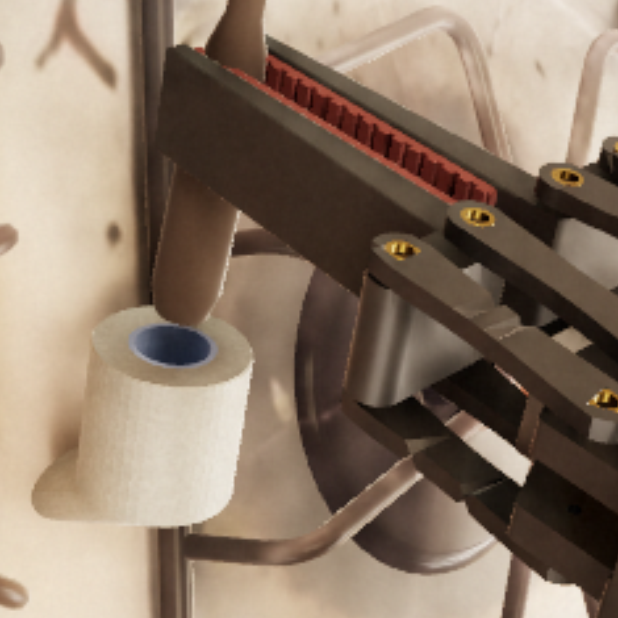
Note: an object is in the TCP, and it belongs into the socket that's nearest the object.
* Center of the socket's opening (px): [172, 345]
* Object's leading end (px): [180, 312]
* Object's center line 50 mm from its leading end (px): [222, 114]
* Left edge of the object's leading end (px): [152, 306]
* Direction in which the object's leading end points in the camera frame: [-0.25, 0.78, 0.57]
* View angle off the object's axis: 54 degrees
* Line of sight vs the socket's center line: 60 degrees
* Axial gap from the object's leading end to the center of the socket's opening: 10 mm
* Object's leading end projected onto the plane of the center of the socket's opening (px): [175, 351]
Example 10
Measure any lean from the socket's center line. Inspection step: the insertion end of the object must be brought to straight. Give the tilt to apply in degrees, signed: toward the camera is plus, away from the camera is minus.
7°
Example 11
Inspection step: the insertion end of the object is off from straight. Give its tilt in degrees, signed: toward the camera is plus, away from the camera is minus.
-7°
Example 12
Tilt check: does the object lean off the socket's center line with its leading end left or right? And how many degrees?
Left, 3 degrees
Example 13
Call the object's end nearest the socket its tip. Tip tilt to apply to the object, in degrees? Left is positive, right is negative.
-3°
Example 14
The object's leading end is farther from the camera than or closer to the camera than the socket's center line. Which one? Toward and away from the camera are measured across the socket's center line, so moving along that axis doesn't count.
Closer
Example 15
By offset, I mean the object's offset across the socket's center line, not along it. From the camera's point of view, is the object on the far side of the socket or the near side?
The near side
